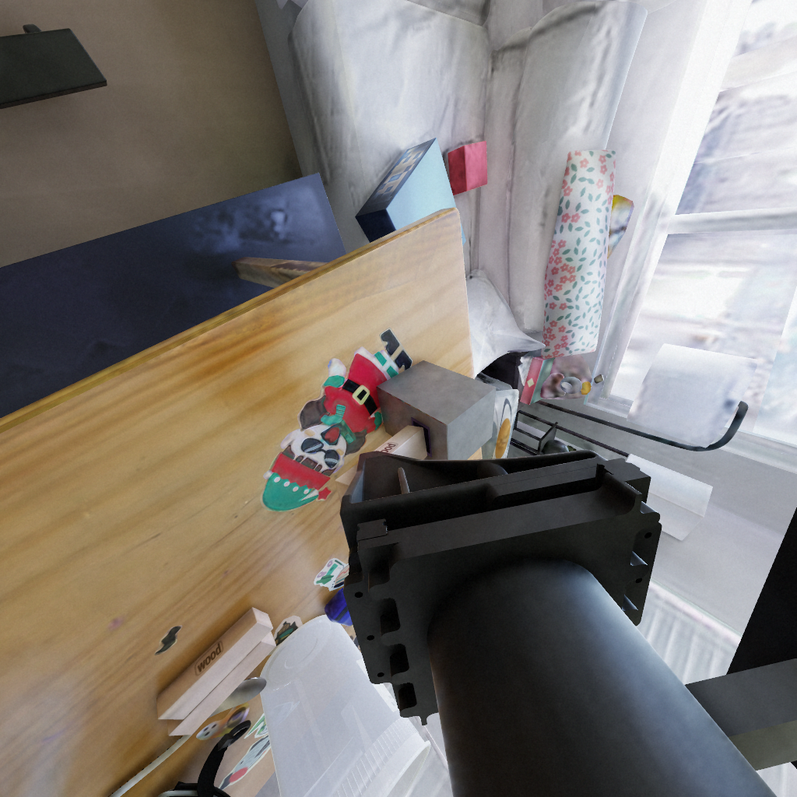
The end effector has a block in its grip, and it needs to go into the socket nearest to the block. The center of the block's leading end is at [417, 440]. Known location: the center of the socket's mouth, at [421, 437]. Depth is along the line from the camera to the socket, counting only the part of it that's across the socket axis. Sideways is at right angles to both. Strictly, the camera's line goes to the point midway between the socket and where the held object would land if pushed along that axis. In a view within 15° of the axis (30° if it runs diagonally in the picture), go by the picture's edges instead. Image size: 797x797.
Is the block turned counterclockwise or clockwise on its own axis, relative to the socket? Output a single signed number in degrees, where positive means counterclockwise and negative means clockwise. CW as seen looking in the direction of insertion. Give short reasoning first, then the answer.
Across its leading end, its midline runs from [415, 425] to [419, 454]
Matched to the socket, that would run from [418, 426] to [417, 453]
So it's rolled about 12° counterclockwise
Final answer: 12
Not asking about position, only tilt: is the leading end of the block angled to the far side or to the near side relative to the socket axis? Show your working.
Leading end at [417, 440]
20 mm back along its center line: [402, 453]
If it were straight, that would be at [398, 454]
The difference has a component of 3.3 px to the near side
At about 0.54 px/mm, that's 3.3 / 0.54 = 6.1 mm
Its rear end leans asin(6.1 / 20) = 18° that way, so its leading end points to the far side
Final answer: Far side
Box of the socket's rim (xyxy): [412, 420, 430, 454]
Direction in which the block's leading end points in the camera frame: [0.58, -0.35, 0.73]
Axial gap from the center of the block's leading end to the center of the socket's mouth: 5.3 mm
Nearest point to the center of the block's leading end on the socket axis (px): [416, 441]
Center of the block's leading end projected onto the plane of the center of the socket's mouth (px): [422, 436]
